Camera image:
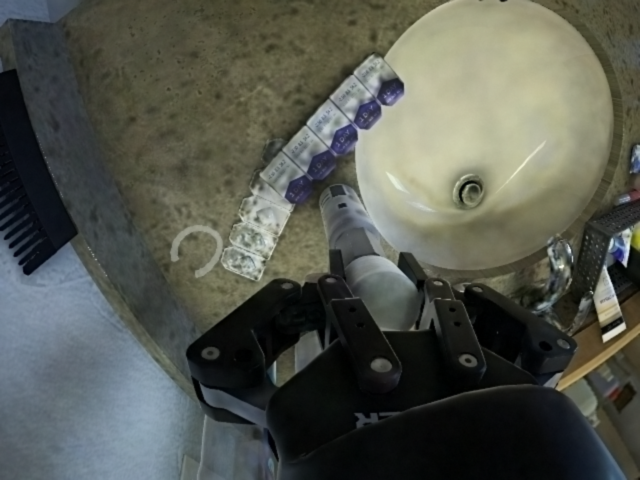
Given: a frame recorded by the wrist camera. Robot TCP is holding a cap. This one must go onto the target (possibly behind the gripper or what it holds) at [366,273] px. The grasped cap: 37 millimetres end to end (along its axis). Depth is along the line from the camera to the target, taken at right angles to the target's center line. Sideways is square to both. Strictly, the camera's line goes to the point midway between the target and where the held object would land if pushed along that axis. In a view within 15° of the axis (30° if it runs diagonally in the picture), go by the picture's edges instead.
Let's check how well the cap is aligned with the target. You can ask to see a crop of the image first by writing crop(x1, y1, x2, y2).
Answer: crop(300, 210, 460, 370)
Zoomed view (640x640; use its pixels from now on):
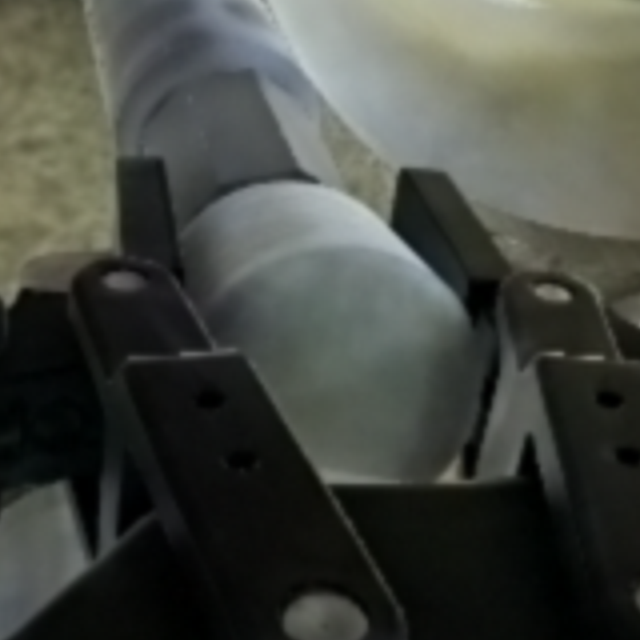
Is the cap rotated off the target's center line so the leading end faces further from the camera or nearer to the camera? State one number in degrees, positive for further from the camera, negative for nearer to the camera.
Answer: 21
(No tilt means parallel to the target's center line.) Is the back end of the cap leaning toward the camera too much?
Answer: Yes
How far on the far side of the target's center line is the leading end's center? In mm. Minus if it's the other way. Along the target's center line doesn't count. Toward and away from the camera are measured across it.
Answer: -2.3
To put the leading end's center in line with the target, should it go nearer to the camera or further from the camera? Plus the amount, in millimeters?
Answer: 2.3 mm further
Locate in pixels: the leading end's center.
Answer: (282, 300)
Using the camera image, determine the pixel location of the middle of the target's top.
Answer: (267, 255)
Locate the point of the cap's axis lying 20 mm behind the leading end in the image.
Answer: (307, 347)
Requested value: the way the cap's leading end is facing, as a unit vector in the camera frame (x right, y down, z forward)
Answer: [0.01, -0.14, 0.99]
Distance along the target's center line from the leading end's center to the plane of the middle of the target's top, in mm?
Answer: 13.8 mm
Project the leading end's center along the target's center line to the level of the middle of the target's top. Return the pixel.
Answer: (261, 244)
